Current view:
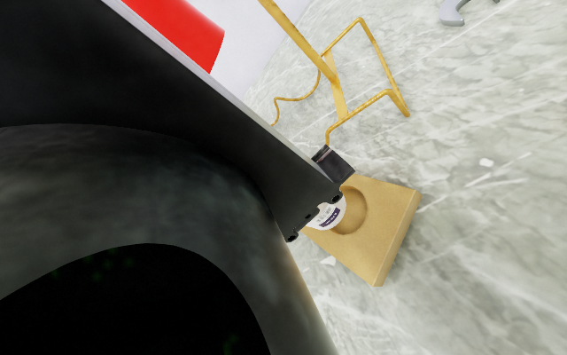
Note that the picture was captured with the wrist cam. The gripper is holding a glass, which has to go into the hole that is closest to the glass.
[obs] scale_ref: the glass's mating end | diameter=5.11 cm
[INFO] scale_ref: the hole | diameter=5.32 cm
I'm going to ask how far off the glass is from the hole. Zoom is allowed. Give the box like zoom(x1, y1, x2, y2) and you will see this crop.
zoom(280, 140, 390, 250)
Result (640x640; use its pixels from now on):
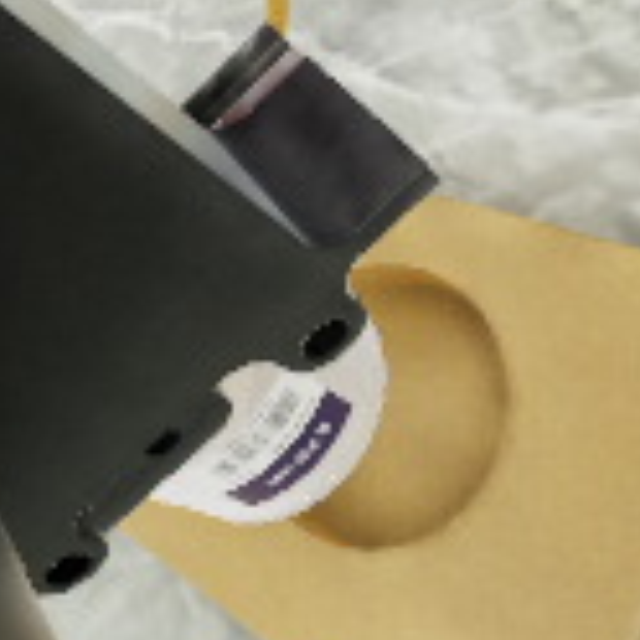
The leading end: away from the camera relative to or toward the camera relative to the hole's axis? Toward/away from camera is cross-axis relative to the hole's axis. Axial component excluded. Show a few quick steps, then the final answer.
Leading end at (265,395), hole at (365,401)
Gap along the axis ≈ 10.9 mm
Pushed straight in, it lands at (299,408)
Its miss has a component of 60.1 px away from the camera
Scale that way ≈ 4.57 px/mm
Offset = 60.1 / 4.57 = 13.2 mm
=> away
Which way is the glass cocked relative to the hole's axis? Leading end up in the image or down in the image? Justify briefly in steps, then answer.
Leading end at (265,395)
10 mm back along its center line: (235,375)
If it were straight, that would be at (233,383)
The difference has a component of 7.7 px up in the image
At about 5.49 px/mm, that's 7.7 / 5.49 = 1.4 mm
Its tail end leans asin(1.4 / 10) = 8° that way, so its leading end points down in the image
=> down
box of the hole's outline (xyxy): [247, 264, 508, 550]
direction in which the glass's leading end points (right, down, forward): [0.68, 0.45, 0.58]
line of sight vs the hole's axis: 33°
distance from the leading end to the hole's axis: 14.4 mm
